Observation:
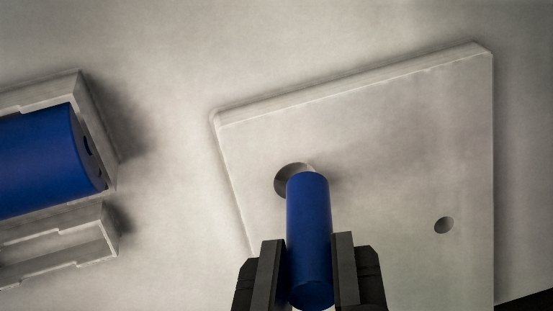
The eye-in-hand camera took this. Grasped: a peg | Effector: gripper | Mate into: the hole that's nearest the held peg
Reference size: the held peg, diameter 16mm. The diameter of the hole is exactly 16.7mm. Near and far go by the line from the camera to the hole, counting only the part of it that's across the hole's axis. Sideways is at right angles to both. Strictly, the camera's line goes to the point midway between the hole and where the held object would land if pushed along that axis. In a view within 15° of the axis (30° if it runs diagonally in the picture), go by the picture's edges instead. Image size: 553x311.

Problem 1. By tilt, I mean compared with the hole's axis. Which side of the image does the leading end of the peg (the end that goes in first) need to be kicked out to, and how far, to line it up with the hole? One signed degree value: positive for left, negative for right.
15°
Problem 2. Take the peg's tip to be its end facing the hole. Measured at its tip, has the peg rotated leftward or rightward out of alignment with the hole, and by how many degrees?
Rightward, 15°
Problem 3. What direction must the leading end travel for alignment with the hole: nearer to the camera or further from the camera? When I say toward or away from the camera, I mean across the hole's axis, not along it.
further
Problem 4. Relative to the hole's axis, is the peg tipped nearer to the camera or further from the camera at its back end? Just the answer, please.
further
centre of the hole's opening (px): (295, 181)
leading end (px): (307, 186)
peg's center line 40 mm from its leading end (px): (311, 273)
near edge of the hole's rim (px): (287, 164)
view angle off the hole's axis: 35°
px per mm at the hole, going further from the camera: 2.1
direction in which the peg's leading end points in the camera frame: [0.01, -0.65, 0.76]
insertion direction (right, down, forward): [-0.20, -0.49, 0.85]
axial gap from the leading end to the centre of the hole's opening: 7 mm
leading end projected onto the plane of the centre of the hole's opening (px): (302, 176)
